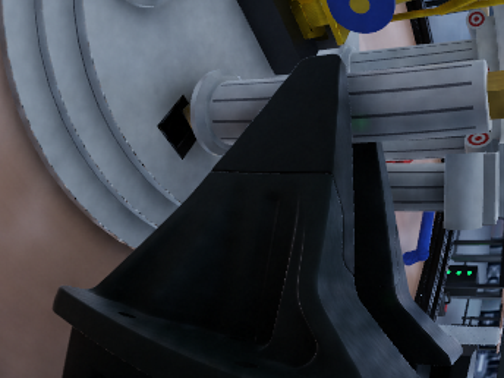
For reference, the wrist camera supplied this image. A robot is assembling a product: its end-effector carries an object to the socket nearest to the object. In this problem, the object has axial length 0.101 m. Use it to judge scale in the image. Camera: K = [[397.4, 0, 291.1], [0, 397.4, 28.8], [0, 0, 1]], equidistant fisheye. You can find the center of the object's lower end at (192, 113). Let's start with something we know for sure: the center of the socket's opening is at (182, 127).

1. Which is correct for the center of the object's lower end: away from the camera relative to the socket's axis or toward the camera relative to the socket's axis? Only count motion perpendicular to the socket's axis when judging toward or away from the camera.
Away

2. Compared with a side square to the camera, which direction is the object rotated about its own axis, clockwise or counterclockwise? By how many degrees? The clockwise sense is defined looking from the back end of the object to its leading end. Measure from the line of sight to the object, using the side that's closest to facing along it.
34° counterclockwise

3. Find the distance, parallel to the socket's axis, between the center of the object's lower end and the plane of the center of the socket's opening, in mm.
1 mm

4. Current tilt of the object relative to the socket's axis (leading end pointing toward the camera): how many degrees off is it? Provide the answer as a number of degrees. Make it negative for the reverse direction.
0

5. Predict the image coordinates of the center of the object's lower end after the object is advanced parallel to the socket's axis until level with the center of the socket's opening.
(191, 113)

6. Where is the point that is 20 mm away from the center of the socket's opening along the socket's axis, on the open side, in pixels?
(228, 128)

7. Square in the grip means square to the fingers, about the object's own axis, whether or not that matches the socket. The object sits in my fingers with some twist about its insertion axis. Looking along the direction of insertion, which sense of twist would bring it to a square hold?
Counterclockwise

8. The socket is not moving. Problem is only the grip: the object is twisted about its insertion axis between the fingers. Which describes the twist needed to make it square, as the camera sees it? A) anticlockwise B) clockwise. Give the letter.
A

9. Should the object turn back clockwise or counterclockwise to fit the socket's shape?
counterclockwise

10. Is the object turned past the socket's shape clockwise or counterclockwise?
clockwise

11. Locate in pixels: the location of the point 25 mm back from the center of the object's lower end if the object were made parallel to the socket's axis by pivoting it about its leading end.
(251, 112)

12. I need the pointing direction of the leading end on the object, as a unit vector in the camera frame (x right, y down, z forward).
[-0.84, 0.14, 0.52]
